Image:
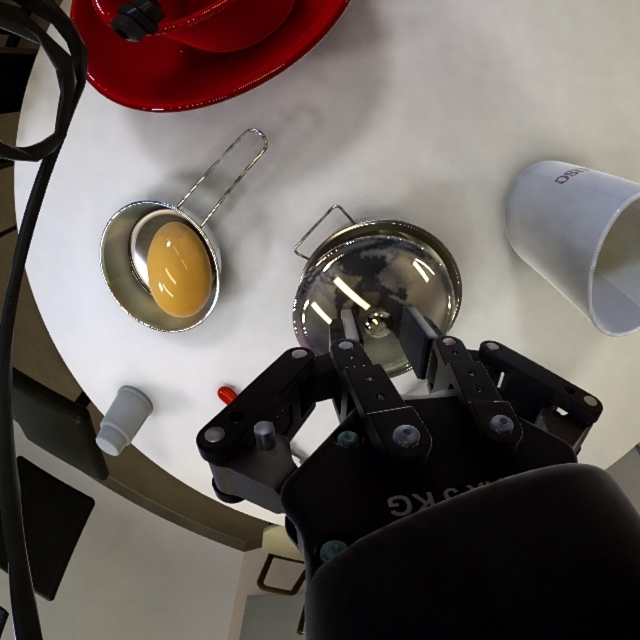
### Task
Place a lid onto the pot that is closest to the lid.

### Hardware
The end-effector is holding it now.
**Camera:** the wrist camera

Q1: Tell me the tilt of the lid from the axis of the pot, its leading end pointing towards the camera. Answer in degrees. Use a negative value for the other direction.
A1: 0
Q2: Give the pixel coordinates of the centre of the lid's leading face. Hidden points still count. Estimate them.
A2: (376, 316)
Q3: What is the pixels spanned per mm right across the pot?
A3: 1.7
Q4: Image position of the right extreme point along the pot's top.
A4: (462, 287)
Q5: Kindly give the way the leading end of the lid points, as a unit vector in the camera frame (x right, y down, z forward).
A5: [-0.04, -0.50, 0.87]
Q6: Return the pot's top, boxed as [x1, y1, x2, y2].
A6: [297, 219, 462, 366]
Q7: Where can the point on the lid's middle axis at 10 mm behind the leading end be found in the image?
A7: (379, 325)
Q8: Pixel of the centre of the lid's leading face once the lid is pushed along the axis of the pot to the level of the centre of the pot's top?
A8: (374, 303)
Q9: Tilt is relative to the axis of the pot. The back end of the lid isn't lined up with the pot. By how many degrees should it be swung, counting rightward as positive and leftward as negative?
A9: -6°
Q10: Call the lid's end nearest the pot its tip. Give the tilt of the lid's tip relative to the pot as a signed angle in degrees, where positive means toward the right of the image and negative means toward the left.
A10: -6°
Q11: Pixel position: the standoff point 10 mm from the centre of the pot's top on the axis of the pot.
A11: (383, 310)
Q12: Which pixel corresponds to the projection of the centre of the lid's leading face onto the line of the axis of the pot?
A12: (384, 314)
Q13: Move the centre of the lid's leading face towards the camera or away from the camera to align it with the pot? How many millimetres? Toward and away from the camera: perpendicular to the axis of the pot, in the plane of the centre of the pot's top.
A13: towards, 0.6 mm
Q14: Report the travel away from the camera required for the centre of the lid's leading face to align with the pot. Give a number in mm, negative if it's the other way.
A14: -0.6
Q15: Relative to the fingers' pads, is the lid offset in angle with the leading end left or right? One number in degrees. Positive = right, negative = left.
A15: 0
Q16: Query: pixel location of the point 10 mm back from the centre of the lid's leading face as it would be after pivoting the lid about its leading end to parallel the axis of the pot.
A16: (377, 326)
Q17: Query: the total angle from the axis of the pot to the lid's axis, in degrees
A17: 6°
